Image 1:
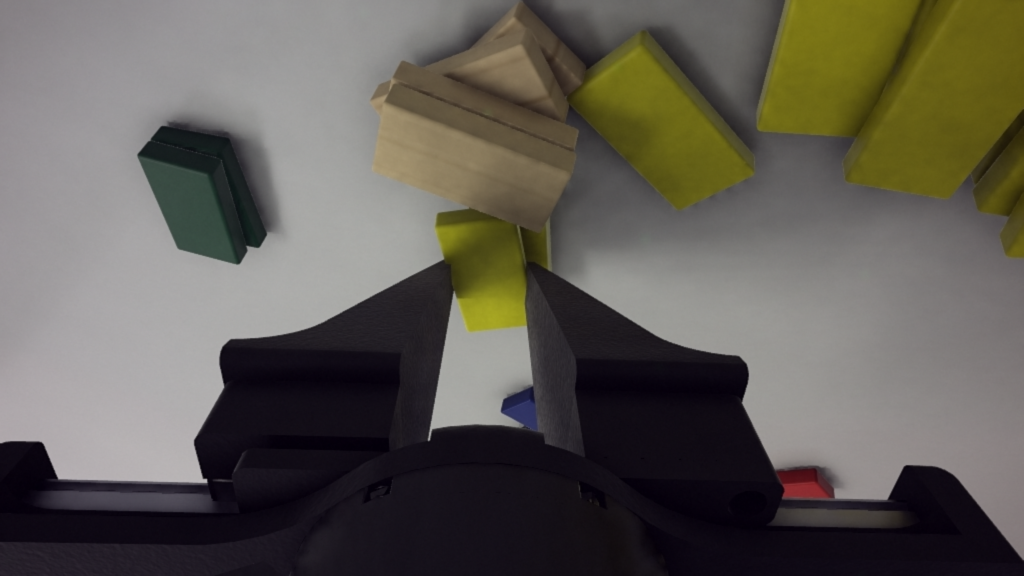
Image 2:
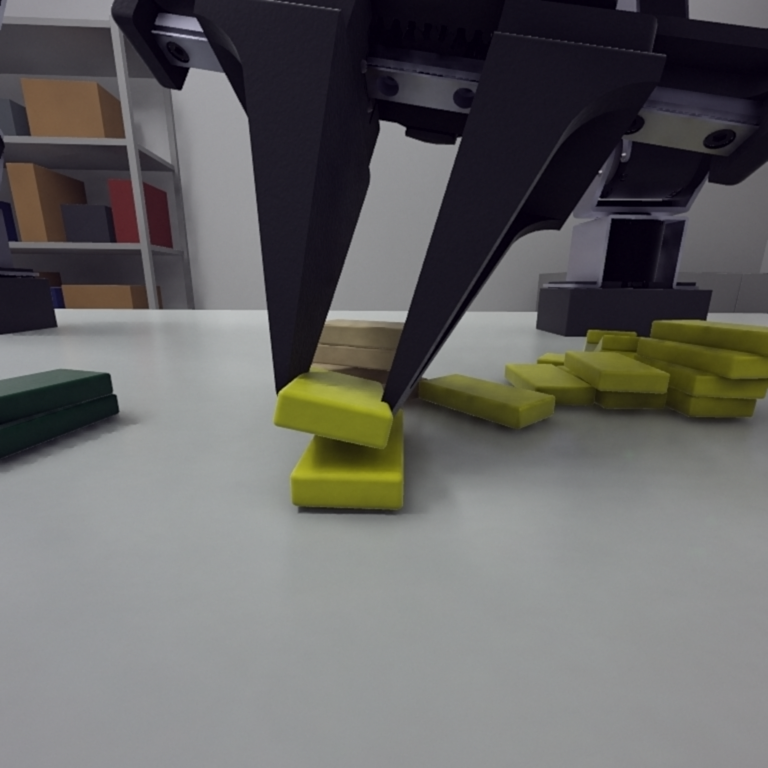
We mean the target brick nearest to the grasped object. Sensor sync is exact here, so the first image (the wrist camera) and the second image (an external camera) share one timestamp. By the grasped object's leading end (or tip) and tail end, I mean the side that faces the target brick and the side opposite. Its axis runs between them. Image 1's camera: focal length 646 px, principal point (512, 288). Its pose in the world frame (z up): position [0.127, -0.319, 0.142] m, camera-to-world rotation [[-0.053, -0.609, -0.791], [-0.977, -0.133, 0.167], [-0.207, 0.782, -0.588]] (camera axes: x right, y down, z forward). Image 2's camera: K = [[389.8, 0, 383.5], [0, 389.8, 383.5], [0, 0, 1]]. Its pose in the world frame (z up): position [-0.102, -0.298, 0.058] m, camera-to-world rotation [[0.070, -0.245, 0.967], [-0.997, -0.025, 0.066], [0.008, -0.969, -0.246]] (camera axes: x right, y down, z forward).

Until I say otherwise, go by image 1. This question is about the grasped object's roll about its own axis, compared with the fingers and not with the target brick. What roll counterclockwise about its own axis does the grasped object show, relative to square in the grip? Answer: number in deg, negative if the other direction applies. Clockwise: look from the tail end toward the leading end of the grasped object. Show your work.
Across its leading end, its midline runs from (452, 268) to (526, 259)
Square in the fingers, that would run from (452, 262) to (526, 265)
So it's rolled about 12° counterclockwise
=> 12

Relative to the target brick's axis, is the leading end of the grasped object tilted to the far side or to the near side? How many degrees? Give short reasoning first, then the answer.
Leading end at (489, 263)
10 mm back along its center line: (488, 288)
If it were straight, that would be at (481, 291)
The difference has a component of 3.7 px to the near side
At about 2.08 px/mm, that's 3.7 / 2.08 = 1.8 mm
Its tail end leans asin(1.8 / 10) = 10° that way, so its leading end points to the far side
=> Far side, 10 deg

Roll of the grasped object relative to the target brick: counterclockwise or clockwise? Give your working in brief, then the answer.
Across its leading end, its midline runs from (452, 268) to (526, 259)
Matched to the target brick, that would run from (452, 265) to (526, 262)
So it's rolled about 7° counterclockwise
=> Counterclockwise

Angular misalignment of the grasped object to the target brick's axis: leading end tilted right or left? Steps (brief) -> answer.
Leading end at (489, 263)
10 mm back along its center line: (488, 288)
If it were straight, that would be at (481, 291)
The difference has a component of 6.5 px right
At about 3.62 px/mm, that's 6.5 / 3.62 = 1.8 mm
Its tail end leans asin(1.8 / 10) = 10° that way, so its leading end points left
=> Left

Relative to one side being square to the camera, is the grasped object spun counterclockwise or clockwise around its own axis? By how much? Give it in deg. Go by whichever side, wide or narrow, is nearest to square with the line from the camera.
Counterclockwise, 12 deg
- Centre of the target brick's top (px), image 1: (509, 255)
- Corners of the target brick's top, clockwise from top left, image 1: (465, 199), (546, 208), (547, 302), (480, 293)
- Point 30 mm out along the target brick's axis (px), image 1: (485, 341)
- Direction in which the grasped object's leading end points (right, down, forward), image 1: [-0.01, -0.71, 0.71]
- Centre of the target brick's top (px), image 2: (356, 433)
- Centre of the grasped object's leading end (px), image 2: (336, 413)
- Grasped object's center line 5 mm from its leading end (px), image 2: (340, 393)
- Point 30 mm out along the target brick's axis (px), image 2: (355, 304)
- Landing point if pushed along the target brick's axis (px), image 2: (336, 432)
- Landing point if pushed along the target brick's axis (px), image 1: (492, 251)
